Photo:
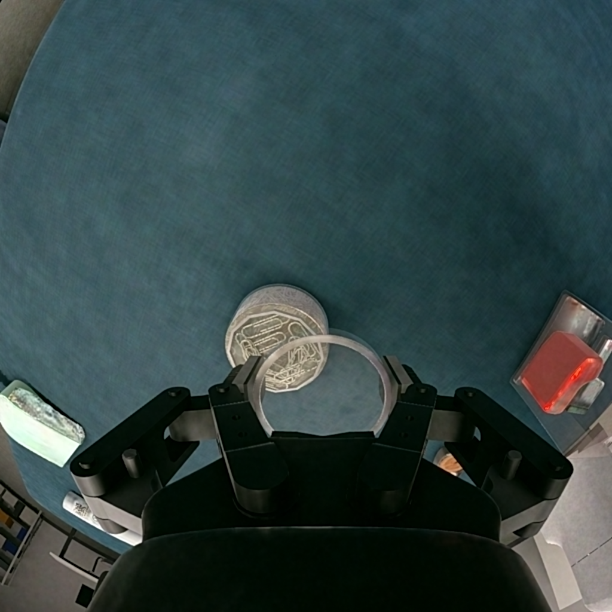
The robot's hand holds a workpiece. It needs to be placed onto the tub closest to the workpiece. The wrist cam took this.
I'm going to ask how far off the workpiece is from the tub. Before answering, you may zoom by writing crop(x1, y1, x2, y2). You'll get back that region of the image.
crop(180, 190, 480, 490)
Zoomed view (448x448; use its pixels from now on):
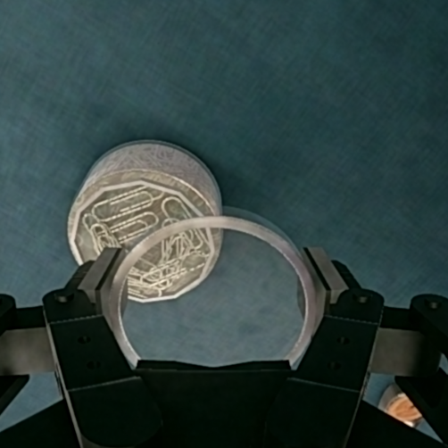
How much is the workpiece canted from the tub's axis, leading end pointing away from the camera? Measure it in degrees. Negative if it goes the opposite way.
13
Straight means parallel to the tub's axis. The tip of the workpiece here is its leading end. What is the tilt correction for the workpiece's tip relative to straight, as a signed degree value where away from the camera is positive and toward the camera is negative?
-13°
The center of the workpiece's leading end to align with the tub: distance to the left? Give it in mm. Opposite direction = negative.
26.2
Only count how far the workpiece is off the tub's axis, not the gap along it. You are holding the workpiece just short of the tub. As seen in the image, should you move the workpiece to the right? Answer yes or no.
No
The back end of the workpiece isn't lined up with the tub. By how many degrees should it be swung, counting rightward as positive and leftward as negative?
+2°
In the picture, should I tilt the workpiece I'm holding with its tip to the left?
Yes
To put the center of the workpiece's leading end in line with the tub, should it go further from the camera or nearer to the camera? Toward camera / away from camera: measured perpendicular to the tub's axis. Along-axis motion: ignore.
Further
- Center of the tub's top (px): [141, 246]
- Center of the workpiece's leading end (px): [212, 298]
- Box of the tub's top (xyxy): [70, 181, 214, 301]
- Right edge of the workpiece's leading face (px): [307, 307]
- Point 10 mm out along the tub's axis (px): [137, 262]
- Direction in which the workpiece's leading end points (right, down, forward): [0.05, -0.19, 0.98]
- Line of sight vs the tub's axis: 35 deg
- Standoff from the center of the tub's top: 29.6 mm
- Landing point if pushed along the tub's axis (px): [212, 246]
